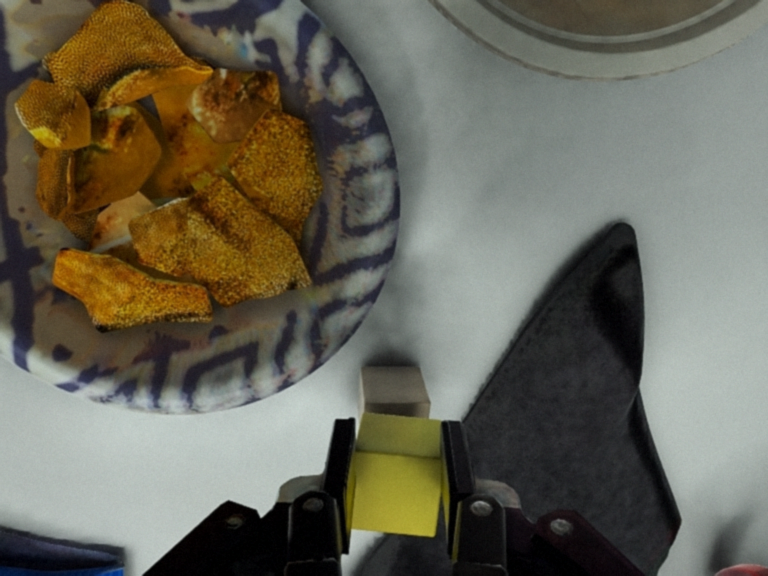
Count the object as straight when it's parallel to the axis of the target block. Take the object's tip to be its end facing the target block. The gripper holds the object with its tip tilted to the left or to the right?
The tip is tilted to the right.
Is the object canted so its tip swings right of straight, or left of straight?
Right
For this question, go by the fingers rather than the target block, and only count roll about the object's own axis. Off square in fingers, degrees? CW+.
+6.0°
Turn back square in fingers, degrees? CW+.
-6.0°
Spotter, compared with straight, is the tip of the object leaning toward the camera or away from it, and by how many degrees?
Away from the camera, 10.7°
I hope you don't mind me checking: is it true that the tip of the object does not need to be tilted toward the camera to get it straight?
No
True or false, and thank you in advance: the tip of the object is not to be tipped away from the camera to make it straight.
True
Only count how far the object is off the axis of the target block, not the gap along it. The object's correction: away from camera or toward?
Away from the camera.
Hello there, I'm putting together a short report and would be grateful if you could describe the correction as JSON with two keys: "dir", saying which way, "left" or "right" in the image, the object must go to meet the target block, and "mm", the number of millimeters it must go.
{"dir": "right", "mm": 1.5}
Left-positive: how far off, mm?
1.5 mm
